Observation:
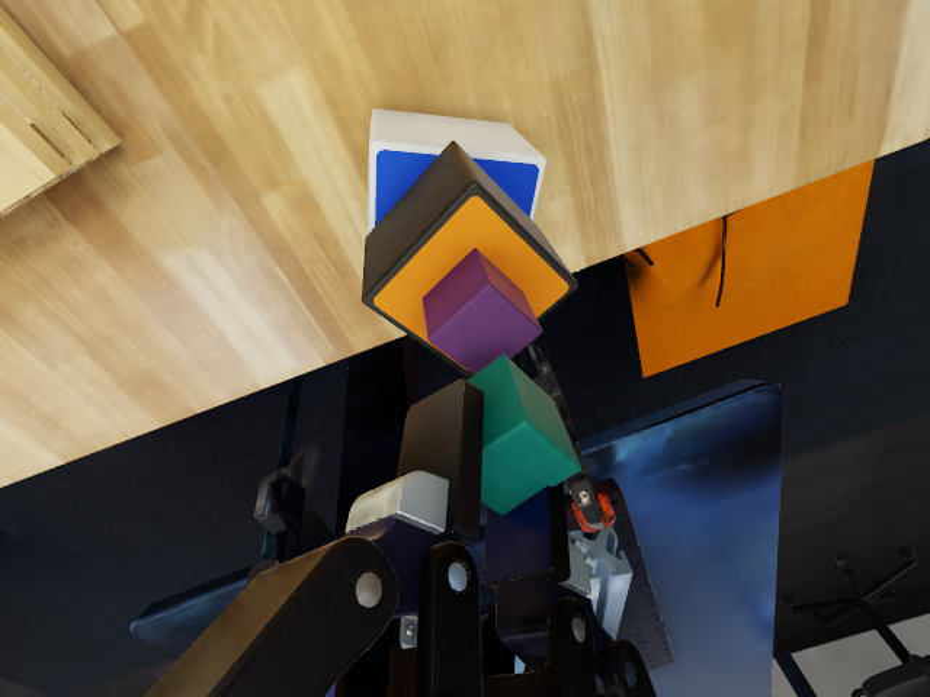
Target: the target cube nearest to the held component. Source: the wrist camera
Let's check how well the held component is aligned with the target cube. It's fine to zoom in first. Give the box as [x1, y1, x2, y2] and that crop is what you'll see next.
[280, 180, 610, 510]
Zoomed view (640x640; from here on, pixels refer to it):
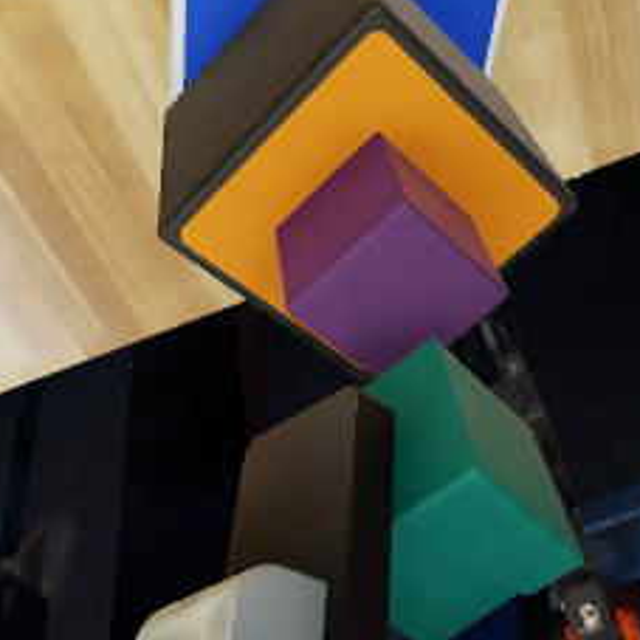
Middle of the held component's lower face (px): (415, 431)
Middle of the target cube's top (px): (399, 304)
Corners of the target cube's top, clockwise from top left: (282, 312), (405, 199), (513, 296), (394, 394)
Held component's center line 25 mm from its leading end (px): (452, 570)
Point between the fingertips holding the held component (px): (394, 485)
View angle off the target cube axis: 36 degrees

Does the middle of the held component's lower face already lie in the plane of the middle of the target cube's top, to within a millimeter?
No
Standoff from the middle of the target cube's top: 16 mm
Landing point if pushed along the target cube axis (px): (395, 362)
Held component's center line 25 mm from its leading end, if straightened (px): (454, 567)

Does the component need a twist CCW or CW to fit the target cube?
It needs a 4° twist CCW.

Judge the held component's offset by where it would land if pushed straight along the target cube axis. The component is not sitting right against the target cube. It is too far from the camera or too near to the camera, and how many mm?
Too far from the camera, by 11 mm.

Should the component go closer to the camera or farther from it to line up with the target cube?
Closer

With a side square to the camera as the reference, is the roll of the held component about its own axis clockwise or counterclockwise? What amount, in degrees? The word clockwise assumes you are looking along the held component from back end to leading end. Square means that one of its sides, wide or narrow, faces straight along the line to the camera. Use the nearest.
Counterclockwise, 27 degrees

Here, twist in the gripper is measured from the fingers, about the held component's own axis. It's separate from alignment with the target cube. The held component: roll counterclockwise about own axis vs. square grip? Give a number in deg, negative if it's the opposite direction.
-5
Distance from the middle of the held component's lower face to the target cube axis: 11 mm
